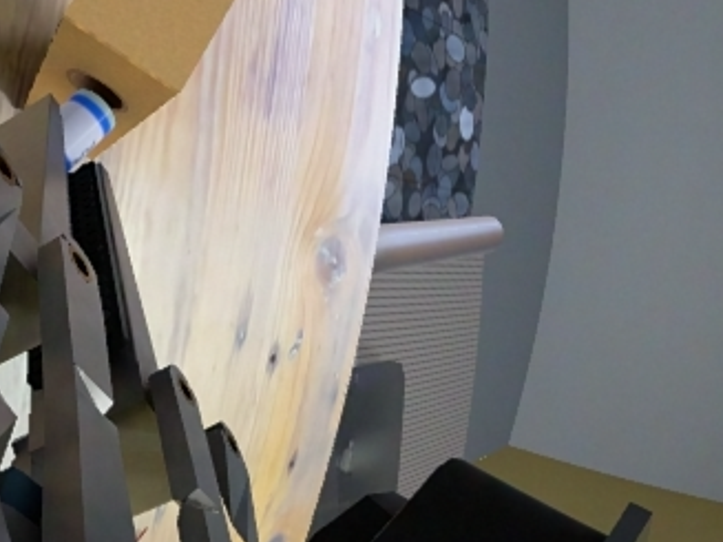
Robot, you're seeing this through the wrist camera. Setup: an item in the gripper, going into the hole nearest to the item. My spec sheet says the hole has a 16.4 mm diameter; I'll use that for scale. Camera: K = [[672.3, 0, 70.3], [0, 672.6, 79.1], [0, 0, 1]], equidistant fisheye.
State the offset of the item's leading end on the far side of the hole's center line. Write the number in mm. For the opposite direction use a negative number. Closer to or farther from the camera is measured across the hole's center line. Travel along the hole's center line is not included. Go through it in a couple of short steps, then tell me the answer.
Leading end at [97, 107], hole at [96, 91]
Gap along the axis ≈ 2.9 mm
Pushed straight in, it lands at [102, 99]
Its miss has a component of 3.7 px farther from the camera
Scale that way ≈ 1.15 px/mm
Offset = 3.7 / 1.15 = 3.2 mm
Answer: 3.2

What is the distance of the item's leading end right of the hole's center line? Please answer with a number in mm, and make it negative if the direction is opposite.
2.5

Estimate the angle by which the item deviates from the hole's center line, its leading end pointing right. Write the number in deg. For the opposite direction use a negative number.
12
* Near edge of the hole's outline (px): [102, 82]
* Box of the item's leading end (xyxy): [78, 88, 116, 127]
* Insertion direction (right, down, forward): [0.53, -0.79, 0.31]
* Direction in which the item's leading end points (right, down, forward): [0.67, -0.62, 0.41]
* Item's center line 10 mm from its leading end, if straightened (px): [77, 137]
